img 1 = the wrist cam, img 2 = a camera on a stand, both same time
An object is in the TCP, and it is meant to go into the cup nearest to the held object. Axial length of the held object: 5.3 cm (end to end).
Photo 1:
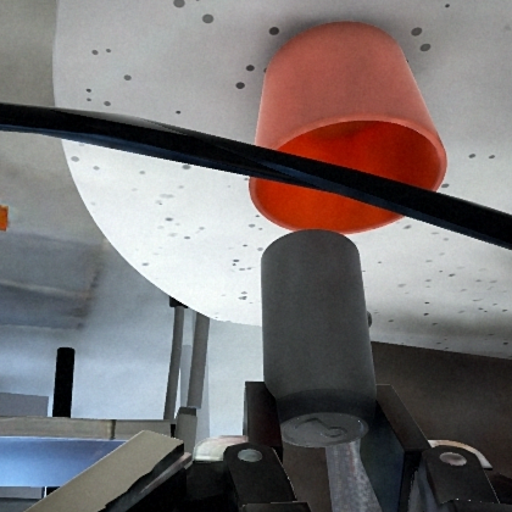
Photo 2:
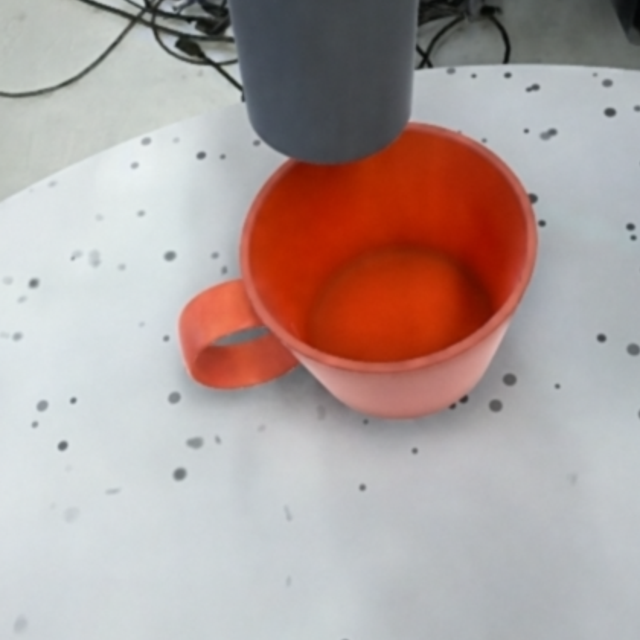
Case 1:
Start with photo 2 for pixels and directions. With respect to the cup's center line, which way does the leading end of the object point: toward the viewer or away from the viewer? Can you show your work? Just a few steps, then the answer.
Leading end at (330, 112)
10 mm back along its center line: (327, 63)
If it were straight, that would be at (320, 67)
The difference has a component of 3.1 px away from the viewer
At about 4.56 px/mm, that's 3.1 / 4.56 = 0.7 mm
Its back end leans asin(0.7 / 10) = 4° that way, so its leading end points toward the viewer
Final answer: Toward
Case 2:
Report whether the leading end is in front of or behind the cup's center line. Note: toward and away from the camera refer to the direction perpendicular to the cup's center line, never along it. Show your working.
Photo 2: leading end at (330, 112), cup at (385, 235)
Photo 1: leading end at (309, 256), cup at (346, 184)
Let g be the gap along the axis, d the offset away from photo 2's camera, and s the offset to the right in photo 2
s ≈ -5.7 mm
In photo 2 it looks 22.0 mm out along the axis: 0.58 g + 0.82 d + 0.03 s = 22.0
In photo 1 it looks 18.1 mm out along the axis: 0.82 g - 0.28 d - 0.5 s = 18.1
Solving: g = 22.4 mm, d = 11.2 mm
Final answer: Behind
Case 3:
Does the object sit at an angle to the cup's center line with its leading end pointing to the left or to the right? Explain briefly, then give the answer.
Leading end at (330, 112)
10 mm back along its center line: (327, 63)
If it were straight, that would be at (320, 67)
The difference has a component of 7.7 px to the right
At about 6.26 px/mm, that's 7.7 / 6.26 = 1.2 mm
Its back end leans asin(1.2 / 10) = 7° that way, so its leading end points to the left
Final answer: Left
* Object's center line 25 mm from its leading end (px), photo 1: (315, 331)
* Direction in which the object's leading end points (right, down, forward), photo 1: [0.00, -0.86, 0.51]
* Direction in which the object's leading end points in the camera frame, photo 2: [-0.02, 0.50, 0.87]
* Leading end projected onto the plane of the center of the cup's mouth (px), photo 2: (348, 194)
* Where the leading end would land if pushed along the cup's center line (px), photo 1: (303, 190)
